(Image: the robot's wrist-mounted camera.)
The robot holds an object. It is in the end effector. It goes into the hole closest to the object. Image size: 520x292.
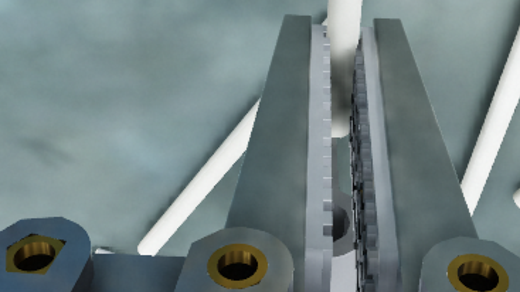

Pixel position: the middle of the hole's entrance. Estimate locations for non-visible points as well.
[326, 221]
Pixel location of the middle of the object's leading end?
[336, 127]
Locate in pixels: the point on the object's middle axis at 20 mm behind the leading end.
[342, 38]
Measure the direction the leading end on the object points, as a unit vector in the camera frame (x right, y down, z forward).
[-0.02, 0.82, 0.58]
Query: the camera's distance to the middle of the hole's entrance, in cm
17.6 cm
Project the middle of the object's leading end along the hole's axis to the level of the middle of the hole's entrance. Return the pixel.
[327, 234]
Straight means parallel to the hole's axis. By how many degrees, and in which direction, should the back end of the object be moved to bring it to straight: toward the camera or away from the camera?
5°, toward the camera
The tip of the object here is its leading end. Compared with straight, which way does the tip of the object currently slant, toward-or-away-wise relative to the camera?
Toward the camera
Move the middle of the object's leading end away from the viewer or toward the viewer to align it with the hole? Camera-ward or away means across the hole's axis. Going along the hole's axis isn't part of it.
away
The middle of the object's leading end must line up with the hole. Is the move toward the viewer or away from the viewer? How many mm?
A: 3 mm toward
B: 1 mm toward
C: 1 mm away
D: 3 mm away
D
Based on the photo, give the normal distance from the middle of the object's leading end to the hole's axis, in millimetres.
3 mm
